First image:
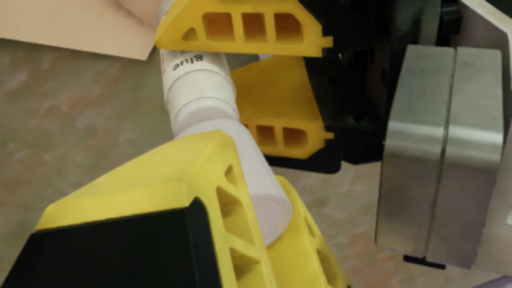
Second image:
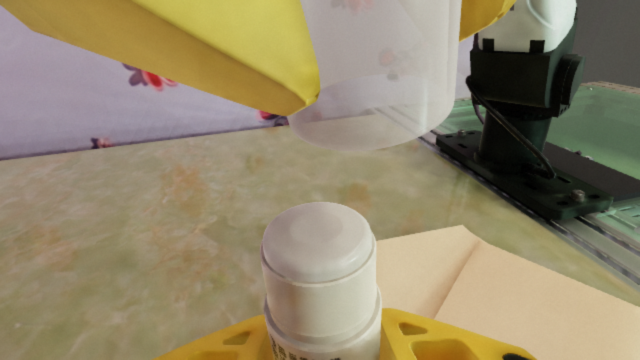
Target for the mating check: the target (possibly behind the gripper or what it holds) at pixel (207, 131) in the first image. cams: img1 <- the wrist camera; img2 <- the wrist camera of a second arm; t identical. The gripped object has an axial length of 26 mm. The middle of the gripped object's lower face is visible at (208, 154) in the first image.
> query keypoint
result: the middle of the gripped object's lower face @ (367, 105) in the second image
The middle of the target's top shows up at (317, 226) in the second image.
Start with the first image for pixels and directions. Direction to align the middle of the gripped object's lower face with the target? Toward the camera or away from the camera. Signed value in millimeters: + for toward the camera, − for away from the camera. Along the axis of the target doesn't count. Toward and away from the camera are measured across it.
-9.1

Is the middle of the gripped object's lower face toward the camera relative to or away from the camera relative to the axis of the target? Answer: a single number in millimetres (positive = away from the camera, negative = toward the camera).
-9.1

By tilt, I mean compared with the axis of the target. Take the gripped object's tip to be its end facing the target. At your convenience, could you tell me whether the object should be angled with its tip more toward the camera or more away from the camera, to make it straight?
Away

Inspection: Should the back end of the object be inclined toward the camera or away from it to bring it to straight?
The back end should be inclined 8° toward the camera.

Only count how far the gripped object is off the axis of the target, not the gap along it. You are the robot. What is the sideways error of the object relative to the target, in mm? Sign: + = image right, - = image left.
-0.9 mm

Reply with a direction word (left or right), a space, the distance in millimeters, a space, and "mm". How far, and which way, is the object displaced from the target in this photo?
left 0.9 mm
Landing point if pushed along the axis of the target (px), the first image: (200, 108)
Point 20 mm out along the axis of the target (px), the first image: (214, 172)
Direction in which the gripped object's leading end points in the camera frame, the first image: [-0.38, -0.67, 0.63]
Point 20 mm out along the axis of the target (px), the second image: (310, 123)
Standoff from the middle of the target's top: 22.3 mm
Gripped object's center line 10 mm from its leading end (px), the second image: (360, 41)

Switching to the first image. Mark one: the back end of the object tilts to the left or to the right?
right

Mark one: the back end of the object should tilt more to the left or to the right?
left
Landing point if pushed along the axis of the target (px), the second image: (365, 222)

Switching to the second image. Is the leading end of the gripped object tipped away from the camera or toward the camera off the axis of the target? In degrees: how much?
11 degrees away
